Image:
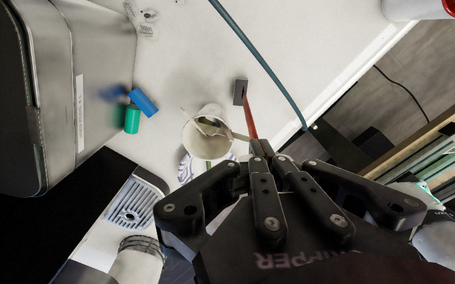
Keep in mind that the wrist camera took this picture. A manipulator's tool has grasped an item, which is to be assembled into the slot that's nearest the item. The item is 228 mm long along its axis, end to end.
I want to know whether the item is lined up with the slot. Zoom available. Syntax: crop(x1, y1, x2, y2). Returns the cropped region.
crop(180, 50, 280, 150)
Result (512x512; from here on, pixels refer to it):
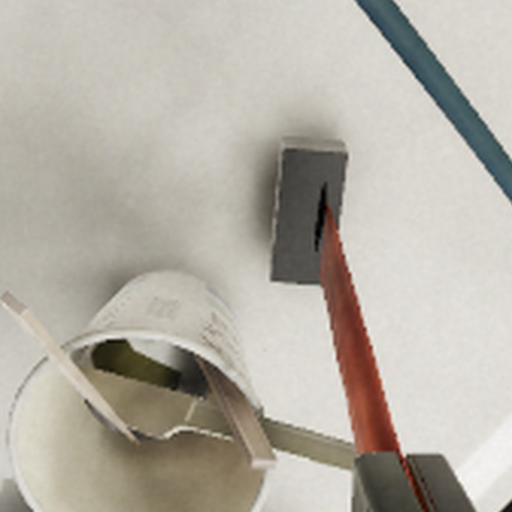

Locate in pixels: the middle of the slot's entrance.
(321,218)

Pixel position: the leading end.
(324,239)

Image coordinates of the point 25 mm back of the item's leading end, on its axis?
(328,257)

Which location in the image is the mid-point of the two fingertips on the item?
(391,505)

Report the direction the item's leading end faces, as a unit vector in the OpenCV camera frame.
[0.01, -0.46, 0.89]

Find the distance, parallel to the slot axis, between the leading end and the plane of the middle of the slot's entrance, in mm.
Unclear from nearly end-on: about 0 to 33 mm. A look from the side would help.

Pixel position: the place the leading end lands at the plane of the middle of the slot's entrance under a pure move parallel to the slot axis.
(320,222)

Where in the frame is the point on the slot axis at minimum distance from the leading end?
(324,234)

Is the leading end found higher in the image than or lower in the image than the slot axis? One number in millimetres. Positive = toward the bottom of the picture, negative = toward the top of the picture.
+2

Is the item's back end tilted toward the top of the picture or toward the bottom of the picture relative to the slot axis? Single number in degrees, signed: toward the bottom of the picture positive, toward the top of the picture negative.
0
